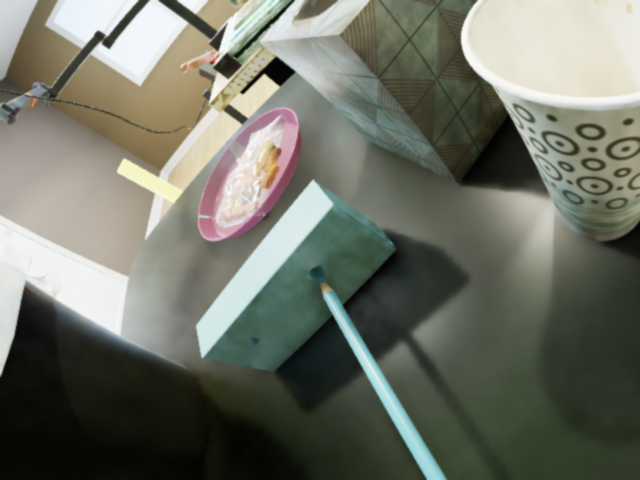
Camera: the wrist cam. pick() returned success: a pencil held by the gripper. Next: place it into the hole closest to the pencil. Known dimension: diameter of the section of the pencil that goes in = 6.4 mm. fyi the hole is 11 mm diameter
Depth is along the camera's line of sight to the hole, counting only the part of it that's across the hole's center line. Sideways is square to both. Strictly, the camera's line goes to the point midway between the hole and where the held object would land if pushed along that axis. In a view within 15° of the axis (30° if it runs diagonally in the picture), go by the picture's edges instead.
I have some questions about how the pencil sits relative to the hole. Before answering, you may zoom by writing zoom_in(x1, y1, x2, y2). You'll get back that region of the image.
zoom_in(280, 230, 380, 330)
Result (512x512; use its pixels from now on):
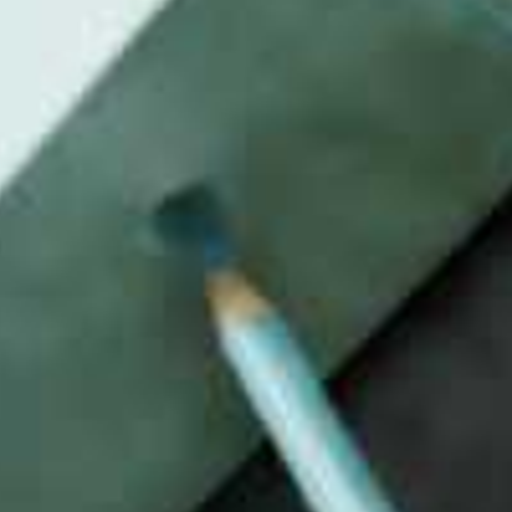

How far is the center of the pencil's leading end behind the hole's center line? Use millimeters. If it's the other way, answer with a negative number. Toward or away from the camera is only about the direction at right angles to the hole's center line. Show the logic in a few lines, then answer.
Leading end at [203, 248], hole at [188, 220]
Gap along the axis ≈ 2.5 mm
Pushed straight in, it lands at [196, 234]
Its miss has a component of 15.7 px away from the viewer
Scale that way ≈ 5.63 px/mm
Offset = 15.7 / 5.63 = 2.8 mm
So: 2.8

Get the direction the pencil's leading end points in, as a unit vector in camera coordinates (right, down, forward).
[-0.37, -0.58, 0.73]

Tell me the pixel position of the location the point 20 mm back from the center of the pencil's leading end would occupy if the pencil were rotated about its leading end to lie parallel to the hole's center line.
[271, 367]

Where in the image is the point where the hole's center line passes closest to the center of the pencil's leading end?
[196, 234]

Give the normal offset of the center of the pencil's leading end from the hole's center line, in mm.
2.8

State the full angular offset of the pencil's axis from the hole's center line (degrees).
0
